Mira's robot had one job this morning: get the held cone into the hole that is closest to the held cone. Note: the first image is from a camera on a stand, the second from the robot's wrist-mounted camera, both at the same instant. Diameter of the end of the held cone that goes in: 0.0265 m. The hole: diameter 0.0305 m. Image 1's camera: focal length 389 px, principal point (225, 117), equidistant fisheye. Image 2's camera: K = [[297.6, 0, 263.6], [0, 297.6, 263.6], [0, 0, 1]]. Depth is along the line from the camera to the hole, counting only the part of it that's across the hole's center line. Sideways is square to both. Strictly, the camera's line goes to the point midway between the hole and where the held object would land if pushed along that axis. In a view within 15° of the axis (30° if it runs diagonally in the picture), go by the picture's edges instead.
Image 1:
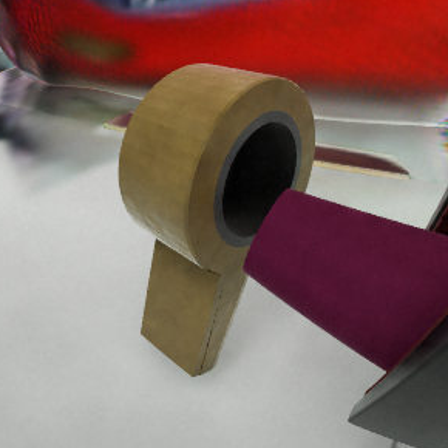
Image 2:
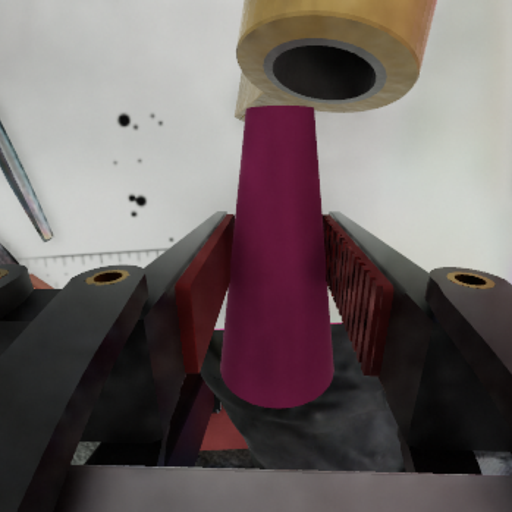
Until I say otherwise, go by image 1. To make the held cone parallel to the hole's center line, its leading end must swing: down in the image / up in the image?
down
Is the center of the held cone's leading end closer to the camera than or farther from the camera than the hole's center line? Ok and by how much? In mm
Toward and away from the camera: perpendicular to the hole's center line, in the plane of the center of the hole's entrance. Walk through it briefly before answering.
Image 1: leading end at (267, 230), hole at (263, 181)
Image 2: leading end at (279, 108), hole at (322, 77)
Let g be the gap along the axis, d the offset away from image 1's camera, and s the offset downward in image 1
s ≈ 10.4 mm
In image 1 it looks 5.0 mm out along the axis: 0.86 g + 0.52 d - 0.03 s = 5.0
In image 2 it looks -11.4 mm across the axis (right is positive): 0.68 d - 0.73 s = -11.4
Solving: g = 9.6 mm, d = -5.6 mm
Answer: closer, 5.6 mm
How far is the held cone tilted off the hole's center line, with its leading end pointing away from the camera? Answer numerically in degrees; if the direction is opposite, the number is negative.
-18
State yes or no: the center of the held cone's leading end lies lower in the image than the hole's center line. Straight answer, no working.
yes
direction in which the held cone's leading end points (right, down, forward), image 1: [-0.84, -0.38, 0.37]
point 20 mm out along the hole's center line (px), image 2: (309, 146)
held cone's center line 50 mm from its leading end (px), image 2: (278, 256)
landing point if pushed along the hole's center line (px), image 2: (285, 76)
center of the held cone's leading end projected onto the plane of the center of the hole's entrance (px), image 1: (235, 215)
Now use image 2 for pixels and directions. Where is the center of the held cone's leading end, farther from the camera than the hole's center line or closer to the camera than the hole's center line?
farther
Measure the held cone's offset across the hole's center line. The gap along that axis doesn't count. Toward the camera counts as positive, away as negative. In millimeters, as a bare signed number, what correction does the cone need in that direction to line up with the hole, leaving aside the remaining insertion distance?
3.7
